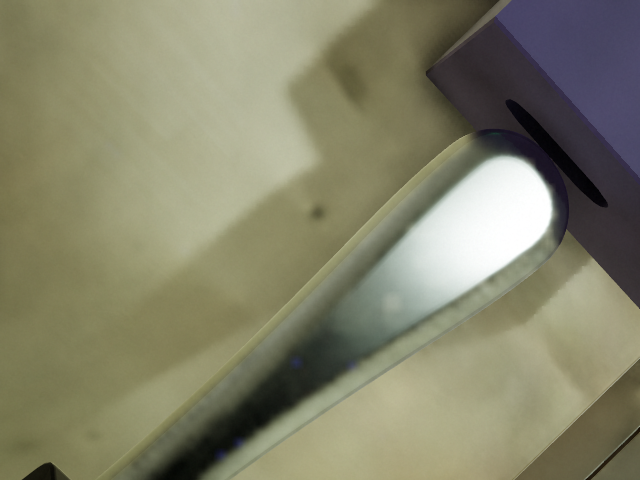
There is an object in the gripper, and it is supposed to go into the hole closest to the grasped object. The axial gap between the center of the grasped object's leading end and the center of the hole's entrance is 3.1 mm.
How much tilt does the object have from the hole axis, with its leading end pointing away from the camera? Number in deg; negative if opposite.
+11
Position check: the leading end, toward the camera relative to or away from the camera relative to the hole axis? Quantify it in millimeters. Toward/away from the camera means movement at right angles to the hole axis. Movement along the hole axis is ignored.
3.7 mm toward
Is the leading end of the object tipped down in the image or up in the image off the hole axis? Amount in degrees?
5 degrees down
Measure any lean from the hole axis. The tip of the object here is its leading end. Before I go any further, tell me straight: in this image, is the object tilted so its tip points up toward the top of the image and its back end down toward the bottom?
No
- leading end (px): (549, 162)
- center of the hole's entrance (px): (556, 154)
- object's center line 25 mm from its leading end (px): (439, 251)
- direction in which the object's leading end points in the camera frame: [0.77, -0.60, 0.20]
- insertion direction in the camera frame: [0.72, -0.70, 0.02]
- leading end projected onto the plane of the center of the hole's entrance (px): (562, 149)
